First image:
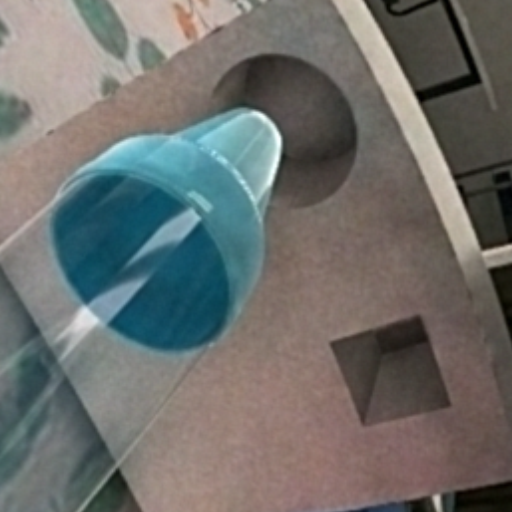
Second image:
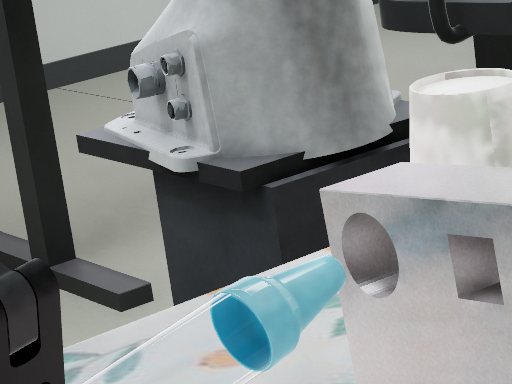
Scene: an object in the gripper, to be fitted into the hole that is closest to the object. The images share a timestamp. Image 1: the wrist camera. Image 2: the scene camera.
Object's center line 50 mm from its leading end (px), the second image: [231, 339]
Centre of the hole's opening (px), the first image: [280, 132]
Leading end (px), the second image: [334, 269]
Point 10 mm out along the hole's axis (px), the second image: [347, 263]
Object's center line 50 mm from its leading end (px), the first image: [122, 282]
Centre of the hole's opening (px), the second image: [369, 255]
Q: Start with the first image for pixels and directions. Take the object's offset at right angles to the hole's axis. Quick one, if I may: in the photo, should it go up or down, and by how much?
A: Down, 1 mm
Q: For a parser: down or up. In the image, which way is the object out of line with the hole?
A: up
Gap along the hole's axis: 13 mm
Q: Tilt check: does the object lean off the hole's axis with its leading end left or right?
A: Right
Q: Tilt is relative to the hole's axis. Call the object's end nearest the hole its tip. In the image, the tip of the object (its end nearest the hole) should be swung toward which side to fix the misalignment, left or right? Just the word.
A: left
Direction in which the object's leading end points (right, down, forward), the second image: [0.72, -0.44, 0.54]
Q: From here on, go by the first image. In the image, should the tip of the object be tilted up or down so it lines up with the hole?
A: down
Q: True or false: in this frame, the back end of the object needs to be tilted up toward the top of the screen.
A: True
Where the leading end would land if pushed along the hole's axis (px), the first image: [266, 120]
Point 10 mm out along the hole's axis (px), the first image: [270, 146]
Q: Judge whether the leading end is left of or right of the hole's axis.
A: Left
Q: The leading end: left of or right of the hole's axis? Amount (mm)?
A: Left, 3 mm
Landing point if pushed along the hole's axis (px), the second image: [364, 258]
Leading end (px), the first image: [251, 138]
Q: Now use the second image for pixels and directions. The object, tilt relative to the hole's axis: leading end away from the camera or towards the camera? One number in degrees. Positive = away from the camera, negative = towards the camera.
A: +1
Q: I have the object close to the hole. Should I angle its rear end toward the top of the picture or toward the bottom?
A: Top
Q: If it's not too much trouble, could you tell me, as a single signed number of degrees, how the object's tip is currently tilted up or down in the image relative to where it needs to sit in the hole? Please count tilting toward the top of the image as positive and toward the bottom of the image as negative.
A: +12°
